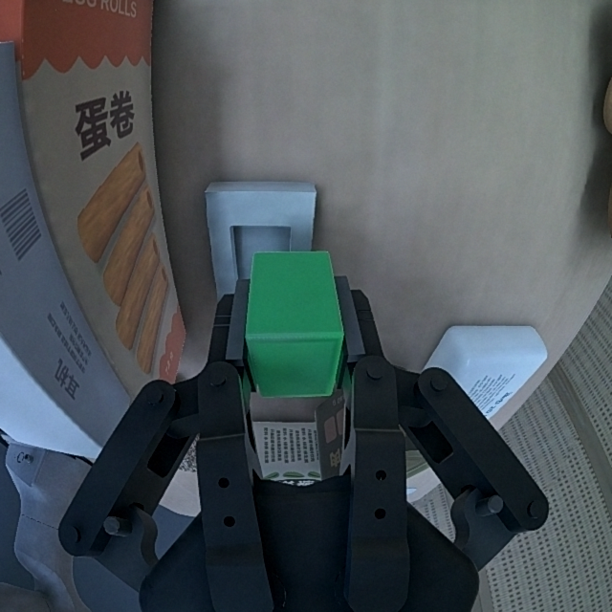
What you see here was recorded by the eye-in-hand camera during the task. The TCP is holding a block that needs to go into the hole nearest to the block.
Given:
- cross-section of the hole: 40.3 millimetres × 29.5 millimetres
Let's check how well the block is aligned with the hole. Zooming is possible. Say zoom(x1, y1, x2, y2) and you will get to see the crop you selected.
zoom(140, 130, 450, 440)
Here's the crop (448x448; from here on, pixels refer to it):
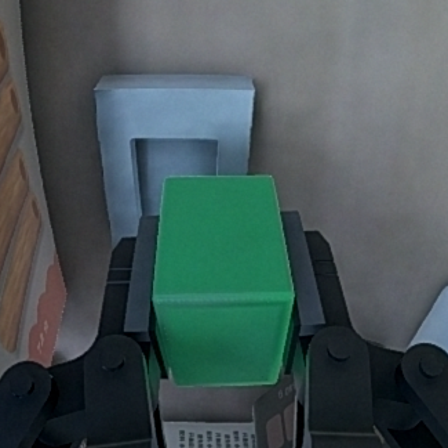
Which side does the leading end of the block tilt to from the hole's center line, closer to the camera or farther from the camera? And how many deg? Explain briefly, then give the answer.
If it were straight, the block would be seen about 38° from end-on
It's seen about 44° from end-on
Its back end leans 44 - 38 = 6° farther from the camera, so its leading end points closer to the camera
Answer: closer, 6°
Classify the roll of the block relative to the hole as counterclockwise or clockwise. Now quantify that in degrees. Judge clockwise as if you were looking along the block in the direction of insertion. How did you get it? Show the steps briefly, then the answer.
Across its leading end, its midline runs from (169, 230) to (268, 227)
Matched to the hole, that would run from (169, 228) to (267, 229)
So it's rolled about 3° counterclockwise
Answer: counterclockwise, 3°
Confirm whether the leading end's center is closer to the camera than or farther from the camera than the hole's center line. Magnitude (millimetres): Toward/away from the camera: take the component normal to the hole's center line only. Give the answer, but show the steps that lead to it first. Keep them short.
Leading end at (219, 228), hole at (174, 189)
Gap along the axis ≈ 31.3 mm
Pushed straight in, it lands at (216, 172)
Its miss has a component of 18.4 px closer to the camera
Scale that way ≈ 2.46 px/mm
Offset = 18.4 / 2.46 = 7.5 mm
Answer: closer, 7.5 mm
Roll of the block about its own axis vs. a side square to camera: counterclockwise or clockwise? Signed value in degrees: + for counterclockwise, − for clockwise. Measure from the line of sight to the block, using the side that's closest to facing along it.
-1
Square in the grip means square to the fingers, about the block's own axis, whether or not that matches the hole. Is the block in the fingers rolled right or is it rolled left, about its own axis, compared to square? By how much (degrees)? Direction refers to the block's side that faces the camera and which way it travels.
right, 1°
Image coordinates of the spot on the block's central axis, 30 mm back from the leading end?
(222, 315)
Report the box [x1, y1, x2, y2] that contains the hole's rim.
[129, 138, 219, 234]
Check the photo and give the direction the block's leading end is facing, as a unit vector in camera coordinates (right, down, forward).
[-0.06, -0.73, 0.68]
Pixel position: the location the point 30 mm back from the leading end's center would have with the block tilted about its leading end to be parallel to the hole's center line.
(223, 307)
